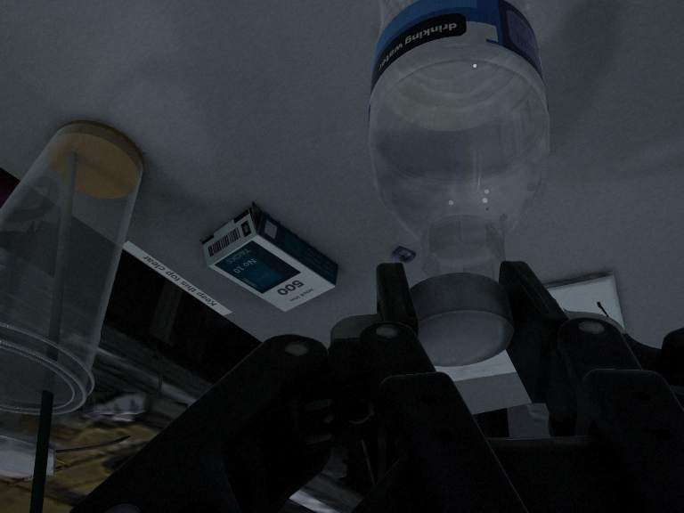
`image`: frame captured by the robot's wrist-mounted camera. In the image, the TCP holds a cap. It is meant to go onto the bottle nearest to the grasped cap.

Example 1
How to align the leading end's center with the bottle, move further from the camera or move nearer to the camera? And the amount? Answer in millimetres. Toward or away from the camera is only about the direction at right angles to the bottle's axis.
further, 4.2 mm
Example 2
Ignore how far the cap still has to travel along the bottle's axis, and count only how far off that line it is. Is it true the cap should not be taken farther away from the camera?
No
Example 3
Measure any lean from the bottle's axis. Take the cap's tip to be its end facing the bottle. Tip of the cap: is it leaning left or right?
Left.
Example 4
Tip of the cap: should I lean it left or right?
Right.
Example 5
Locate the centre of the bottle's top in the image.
[462, 265]
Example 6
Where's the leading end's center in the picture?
[452, 303]
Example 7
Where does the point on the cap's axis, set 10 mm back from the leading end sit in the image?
[457, 334]
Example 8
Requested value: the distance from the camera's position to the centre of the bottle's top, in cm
18.3 cm
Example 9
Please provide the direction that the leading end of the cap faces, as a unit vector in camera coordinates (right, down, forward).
[-0.02, -0.79, 0.61]
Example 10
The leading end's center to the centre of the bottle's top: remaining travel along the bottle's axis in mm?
15.6 mm
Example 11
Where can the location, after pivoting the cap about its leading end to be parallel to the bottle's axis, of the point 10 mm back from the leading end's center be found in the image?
[453, 334]
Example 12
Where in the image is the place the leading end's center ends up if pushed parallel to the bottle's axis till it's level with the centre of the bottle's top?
[450, 257]
